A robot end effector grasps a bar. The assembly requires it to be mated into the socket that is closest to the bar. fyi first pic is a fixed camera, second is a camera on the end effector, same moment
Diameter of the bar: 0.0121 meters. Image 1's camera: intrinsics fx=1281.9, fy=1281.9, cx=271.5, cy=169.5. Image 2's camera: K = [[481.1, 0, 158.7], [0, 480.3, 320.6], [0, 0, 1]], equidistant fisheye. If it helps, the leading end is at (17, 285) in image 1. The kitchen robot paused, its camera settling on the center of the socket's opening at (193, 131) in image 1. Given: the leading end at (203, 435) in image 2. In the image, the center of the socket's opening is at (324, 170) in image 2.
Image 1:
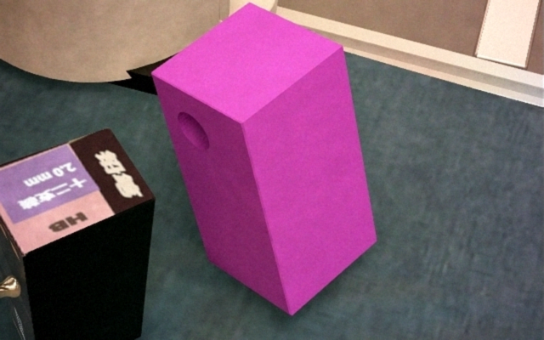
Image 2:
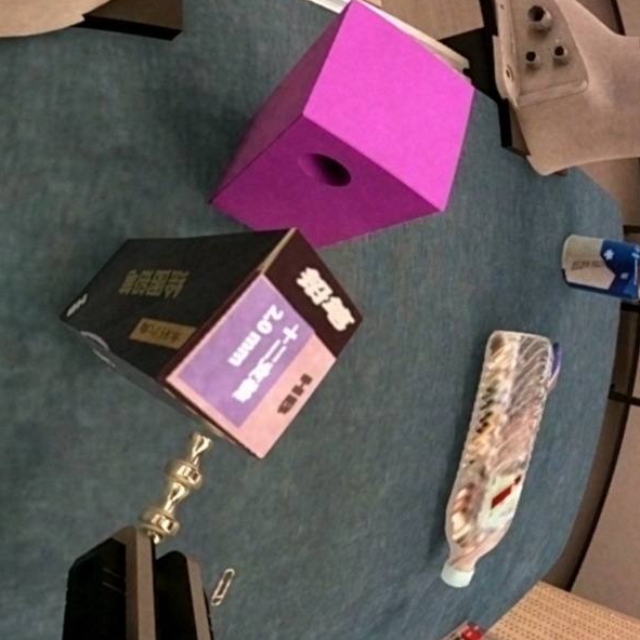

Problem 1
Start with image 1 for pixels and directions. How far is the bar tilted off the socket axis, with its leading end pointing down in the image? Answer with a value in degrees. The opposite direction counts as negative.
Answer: 19.9

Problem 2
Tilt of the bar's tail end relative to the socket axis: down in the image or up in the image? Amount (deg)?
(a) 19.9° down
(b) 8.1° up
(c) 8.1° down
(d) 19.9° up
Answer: d

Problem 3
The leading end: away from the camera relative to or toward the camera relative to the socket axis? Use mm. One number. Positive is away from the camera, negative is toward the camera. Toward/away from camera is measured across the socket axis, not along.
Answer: 3.0

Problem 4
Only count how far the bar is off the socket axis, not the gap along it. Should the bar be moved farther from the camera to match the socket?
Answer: No

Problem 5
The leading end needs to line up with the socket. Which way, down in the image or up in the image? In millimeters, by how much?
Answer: Up, 6.0 mm

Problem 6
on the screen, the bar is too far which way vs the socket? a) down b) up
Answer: a

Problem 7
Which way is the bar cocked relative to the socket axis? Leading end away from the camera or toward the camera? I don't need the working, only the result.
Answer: Away
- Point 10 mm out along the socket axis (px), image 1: (174, 145)
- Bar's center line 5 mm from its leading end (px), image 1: (5, 288)
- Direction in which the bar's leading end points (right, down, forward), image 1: [0.80, -0.22, 0.57]
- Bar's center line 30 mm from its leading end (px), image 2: (157, 523)
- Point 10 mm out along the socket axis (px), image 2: (313, 196)
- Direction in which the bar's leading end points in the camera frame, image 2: [0.46, -0.78, 0.43]
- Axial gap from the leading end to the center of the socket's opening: 90.6 mm
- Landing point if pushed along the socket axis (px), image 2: (320, 178)
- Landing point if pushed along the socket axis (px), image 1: (200, 145)

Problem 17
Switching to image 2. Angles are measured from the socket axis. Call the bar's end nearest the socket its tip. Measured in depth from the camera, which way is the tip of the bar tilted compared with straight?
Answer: Away from the camera

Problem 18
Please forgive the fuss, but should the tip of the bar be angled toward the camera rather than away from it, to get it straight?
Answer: Yes
